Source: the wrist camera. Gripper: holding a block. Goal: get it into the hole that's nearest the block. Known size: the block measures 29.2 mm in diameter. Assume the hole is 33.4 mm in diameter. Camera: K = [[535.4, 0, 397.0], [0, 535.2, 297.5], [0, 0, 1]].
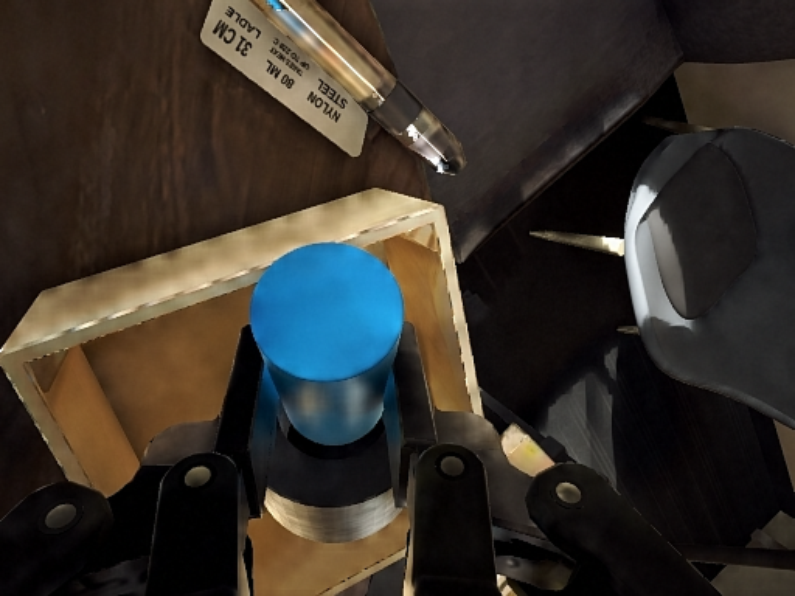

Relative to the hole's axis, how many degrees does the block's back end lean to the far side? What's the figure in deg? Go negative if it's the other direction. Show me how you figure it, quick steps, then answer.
If it were straight, the block would be seen about 26° from end-on
It's seen about 16° from end-on
Its back end leans 26 - 16 = 10° to the near side, so its leading end points to the far side
Final answer: -10
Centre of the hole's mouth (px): (334, 404)
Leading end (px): (335, 394)
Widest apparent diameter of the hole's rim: 113 px
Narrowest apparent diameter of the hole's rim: 103 px
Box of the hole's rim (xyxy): [277, 356, 390, 459]
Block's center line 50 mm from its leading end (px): (329, 326)
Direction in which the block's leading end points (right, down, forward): [-0.08, 0.44, 0.89]
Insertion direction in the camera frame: [-0.06, 0.60, 0.80]
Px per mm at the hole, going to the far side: 3.1
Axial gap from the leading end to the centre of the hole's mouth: 6.4 mm
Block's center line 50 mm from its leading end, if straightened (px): (328, 289)
